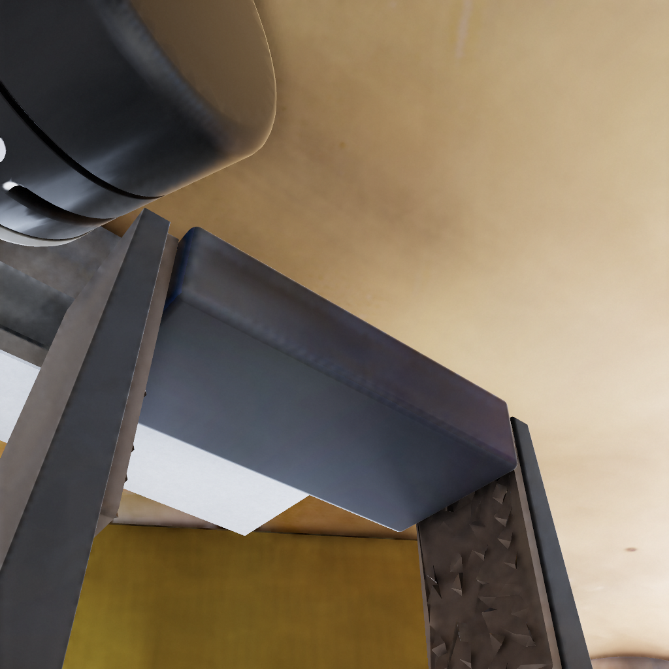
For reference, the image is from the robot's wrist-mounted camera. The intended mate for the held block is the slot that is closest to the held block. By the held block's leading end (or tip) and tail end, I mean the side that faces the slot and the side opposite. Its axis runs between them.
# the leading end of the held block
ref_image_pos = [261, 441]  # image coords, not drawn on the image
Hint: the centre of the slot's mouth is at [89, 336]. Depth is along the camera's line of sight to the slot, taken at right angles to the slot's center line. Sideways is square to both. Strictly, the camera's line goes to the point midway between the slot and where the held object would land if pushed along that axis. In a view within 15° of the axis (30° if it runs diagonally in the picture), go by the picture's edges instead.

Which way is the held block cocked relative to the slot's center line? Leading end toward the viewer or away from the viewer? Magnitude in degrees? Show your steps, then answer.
Leading end at [261, 441]
30 mm back along its center line: [369, 357]
If it were straight, that would be at [373, 358]
The difference has a component of 1.4 px toward the viewer
At about 3.67 px/mm, that's 1.4 / 3.67 = 0.4 mm
Its tail end leans asin(0.4 / 30) = 1° that way, so its leading end points away from the viewer
Answer: away, 1 deg

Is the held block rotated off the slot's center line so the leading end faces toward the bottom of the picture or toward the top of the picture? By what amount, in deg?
down, 1 deg

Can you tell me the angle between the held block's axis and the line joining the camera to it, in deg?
45 deg

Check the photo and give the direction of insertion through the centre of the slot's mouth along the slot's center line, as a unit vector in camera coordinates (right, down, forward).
[-0.64, 0.51, 0.57]

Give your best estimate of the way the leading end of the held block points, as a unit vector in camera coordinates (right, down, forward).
[-0.62, 0.52, 0.58]

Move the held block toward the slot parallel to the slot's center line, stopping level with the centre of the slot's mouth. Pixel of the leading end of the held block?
[175, 504]

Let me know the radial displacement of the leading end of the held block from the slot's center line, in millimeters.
40.1 mm
